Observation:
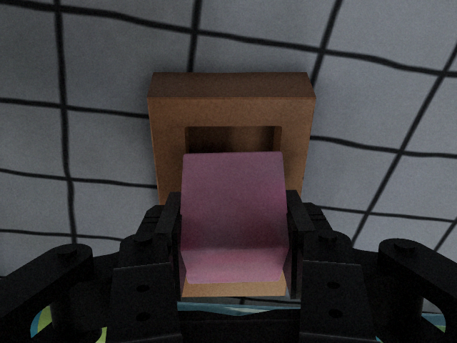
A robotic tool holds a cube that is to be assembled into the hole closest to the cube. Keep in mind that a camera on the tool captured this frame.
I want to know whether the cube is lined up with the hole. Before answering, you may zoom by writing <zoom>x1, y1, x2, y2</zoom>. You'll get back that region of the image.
<zoom>150, 10, 410, 270</zoom>
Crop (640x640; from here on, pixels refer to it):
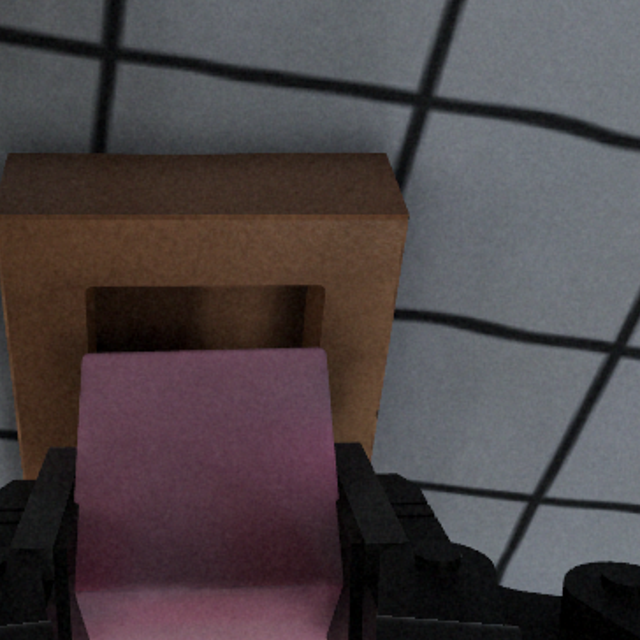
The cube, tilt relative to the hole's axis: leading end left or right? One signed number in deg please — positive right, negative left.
1.1
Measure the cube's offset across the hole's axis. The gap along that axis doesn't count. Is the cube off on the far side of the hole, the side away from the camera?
No
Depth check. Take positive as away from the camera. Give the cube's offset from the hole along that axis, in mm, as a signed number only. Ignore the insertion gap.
-1.7
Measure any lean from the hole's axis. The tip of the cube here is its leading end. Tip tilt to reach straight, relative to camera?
21.3° away from the camera.
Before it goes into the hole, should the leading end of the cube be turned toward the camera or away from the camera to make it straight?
away
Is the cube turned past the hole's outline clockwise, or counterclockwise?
counterclockwise
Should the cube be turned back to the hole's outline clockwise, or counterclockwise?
clockwise
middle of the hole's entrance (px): (202, 386)
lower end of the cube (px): (204, 411)
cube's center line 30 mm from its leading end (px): (209, 603)
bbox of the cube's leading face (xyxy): [80, 343, 326, 466]
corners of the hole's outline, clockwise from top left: (83, 285), (326, 285), (306, 473), (94, 474)
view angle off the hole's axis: 37.7°
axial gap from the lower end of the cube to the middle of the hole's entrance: 8.4 mm
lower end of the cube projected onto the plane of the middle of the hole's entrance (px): (202, 377)
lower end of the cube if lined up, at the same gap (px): (204, 420)
